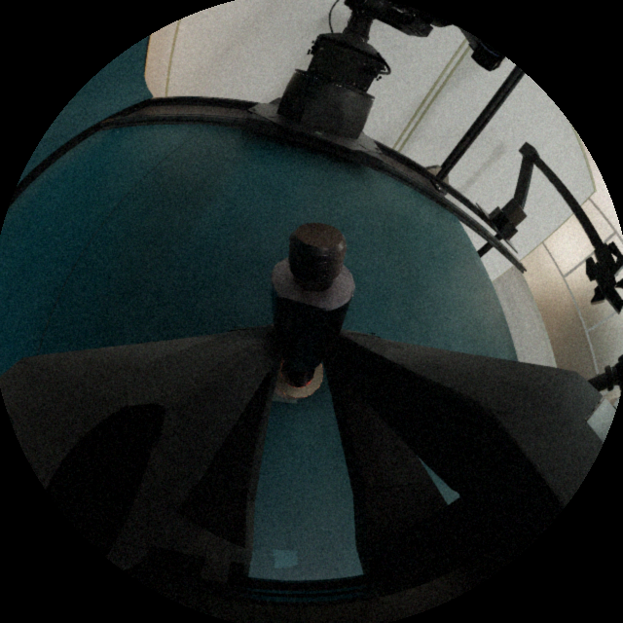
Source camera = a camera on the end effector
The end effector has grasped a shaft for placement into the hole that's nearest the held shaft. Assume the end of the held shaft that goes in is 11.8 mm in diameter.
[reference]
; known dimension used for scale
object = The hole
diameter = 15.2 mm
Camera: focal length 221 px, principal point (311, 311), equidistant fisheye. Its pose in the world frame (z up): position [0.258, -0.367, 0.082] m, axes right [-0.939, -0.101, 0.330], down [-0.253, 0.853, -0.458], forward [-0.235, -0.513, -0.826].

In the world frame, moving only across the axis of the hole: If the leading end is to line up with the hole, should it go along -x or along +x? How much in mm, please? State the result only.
0.2 mm +x
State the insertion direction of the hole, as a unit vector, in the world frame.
[0.00, 0.00, -1.00]
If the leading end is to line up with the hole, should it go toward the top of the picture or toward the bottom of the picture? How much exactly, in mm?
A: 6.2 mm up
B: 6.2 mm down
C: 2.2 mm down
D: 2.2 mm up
D
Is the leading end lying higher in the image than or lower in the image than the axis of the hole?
Lower
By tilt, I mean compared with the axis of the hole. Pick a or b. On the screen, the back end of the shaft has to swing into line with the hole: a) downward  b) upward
a
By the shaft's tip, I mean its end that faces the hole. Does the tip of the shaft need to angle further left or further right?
Further left
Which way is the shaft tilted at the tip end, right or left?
Right
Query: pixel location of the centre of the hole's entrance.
(297, 370)
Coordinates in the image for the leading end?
(300, 373)
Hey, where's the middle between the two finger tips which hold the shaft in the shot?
(303, 335)
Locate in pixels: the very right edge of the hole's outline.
(313, 372)
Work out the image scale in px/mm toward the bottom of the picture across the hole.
2.1
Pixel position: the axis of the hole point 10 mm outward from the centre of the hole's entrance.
(304, 365)
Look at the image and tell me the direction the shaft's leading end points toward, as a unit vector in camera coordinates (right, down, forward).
[-0.10, 0.63, 0.77]
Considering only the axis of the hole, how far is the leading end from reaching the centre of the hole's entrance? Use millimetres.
4.5 mm
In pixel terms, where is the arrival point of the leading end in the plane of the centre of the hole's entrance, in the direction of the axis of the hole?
(297, 375)
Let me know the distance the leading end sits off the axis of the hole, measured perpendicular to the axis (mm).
2.2
